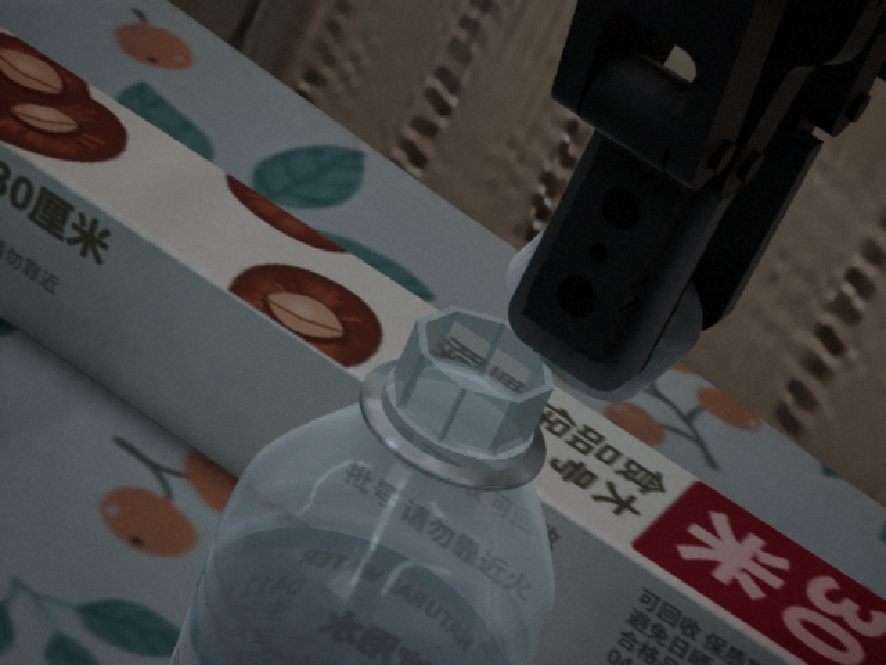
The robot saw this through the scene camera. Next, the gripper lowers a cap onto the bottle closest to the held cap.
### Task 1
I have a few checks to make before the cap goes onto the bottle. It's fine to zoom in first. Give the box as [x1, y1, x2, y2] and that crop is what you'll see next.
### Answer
[350, 180, 750, 580]
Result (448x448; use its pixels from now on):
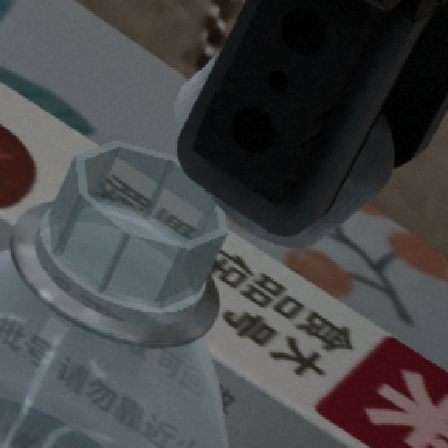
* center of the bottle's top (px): (151, 193)
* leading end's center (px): (253, 161)
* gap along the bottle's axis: 9.5 mm
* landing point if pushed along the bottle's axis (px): (229, 212)
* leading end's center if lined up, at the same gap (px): (175, 141)
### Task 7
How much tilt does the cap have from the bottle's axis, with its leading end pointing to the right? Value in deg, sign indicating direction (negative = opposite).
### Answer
-20
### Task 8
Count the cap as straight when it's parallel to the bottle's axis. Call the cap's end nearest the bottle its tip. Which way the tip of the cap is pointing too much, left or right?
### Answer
It points too much to the left.
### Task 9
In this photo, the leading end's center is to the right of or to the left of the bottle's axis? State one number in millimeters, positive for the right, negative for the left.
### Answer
+11.2
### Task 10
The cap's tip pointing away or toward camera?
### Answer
away
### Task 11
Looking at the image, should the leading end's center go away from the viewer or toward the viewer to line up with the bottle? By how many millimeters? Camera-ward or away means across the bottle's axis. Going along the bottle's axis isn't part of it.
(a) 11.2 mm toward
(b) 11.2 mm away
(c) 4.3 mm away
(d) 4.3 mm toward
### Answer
d
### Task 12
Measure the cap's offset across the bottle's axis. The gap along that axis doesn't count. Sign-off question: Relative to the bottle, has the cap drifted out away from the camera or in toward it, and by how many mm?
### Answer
Out away from the camera, 4.3 mm
